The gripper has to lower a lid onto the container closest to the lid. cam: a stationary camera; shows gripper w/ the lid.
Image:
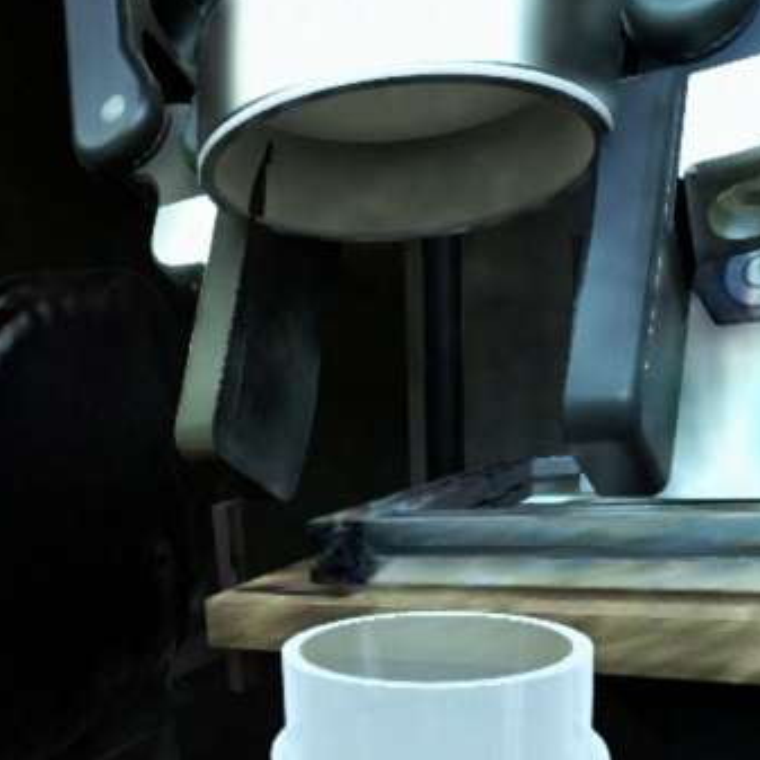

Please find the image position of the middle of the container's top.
(431, 642)

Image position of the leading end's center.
(396, 175)

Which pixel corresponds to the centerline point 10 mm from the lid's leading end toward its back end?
(398, 80)

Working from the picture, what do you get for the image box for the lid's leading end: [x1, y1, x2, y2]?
[197, 71, 616, 242]

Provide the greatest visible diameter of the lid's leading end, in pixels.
420

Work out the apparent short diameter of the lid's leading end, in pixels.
167

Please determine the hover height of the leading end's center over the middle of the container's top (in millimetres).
55

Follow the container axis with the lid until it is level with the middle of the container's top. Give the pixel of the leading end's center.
(408, 654)

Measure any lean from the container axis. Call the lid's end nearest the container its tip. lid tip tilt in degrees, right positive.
-2.8

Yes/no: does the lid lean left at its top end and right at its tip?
no

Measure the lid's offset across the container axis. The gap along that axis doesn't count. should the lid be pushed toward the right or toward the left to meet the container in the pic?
toward the right

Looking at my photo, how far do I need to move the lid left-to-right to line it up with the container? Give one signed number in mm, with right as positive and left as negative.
+3 mm

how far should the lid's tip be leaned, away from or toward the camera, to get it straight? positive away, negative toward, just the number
+8.5°

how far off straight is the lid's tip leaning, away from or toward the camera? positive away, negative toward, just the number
-8.5°

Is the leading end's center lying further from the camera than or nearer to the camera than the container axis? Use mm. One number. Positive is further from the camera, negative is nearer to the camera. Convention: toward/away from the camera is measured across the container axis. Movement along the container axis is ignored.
-6
